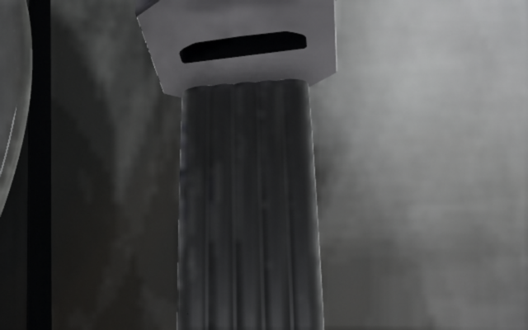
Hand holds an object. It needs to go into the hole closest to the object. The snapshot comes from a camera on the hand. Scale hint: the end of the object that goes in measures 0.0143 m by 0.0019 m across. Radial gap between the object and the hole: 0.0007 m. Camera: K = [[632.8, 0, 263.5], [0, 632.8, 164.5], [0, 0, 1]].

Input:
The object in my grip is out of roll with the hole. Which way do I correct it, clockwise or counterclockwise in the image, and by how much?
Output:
Counterclockwise, by 2°.
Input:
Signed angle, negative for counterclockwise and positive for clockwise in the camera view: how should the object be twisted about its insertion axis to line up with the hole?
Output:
-2°
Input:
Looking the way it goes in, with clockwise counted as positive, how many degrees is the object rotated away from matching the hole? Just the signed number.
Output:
+2
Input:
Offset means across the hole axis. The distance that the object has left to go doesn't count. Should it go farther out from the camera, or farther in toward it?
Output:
Farther out from the camera, 1.5 mm.
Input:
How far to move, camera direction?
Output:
1.5 mm away from the camera.
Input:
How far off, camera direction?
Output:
1.5 mm too close to the camera.
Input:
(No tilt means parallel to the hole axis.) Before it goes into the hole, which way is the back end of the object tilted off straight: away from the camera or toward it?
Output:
The back end is tilted 6° away from the camera.
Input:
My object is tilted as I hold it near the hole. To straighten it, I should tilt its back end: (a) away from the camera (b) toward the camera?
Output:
b
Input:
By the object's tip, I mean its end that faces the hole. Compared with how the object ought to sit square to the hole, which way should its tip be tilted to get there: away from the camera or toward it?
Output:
Away from the camera
